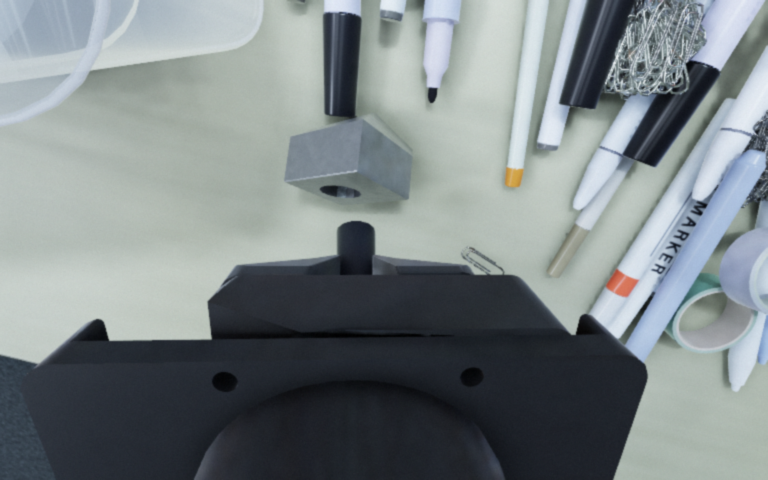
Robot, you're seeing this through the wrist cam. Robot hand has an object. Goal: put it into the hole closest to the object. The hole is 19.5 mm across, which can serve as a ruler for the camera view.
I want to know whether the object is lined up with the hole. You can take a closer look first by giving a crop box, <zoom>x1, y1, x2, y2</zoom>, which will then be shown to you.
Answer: <zoom>290, 130, 450, 290</zoom>
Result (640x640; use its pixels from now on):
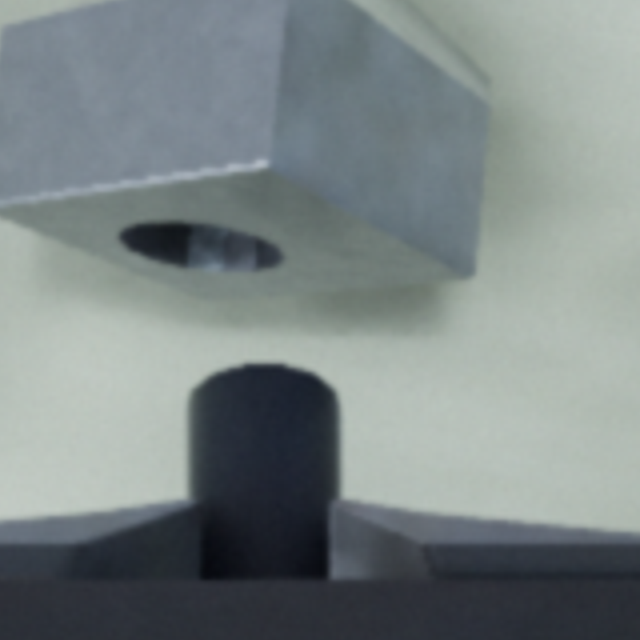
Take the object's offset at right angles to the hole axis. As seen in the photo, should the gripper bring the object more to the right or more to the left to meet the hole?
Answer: It should bring it more to the left.
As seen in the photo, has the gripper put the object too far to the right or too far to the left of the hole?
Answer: It has put it too far to the right.
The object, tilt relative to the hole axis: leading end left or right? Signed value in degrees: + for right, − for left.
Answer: -5.0
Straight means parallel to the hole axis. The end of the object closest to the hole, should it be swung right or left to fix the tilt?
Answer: It should be swung right.
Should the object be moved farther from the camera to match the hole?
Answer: No
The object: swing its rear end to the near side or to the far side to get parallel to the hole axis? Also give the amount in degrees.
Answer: far side, 23.8°
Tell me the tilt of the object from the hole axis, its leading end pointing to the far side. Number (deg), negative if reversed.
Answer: +23.8
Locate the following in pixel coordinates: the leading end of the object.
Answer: (263, 406)
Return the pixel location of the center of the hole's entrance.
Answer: (201, 248)
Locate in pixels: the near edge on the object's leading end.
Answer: (267, 360)
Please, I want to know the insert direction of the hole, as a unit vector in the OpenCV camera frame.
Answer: [0.10, -0.98, 0.16]
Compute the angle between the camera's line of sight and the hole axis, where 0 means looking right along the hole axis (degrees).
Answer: 74.1°
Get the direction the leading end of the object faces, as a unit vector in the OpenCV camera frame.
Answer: [-0.05, -0.84, 0.54]
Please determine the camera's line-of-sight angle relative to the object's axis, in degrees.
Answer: 56.2°
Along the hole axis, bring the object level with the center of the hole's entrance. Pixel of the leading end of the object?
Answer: (278, 267)
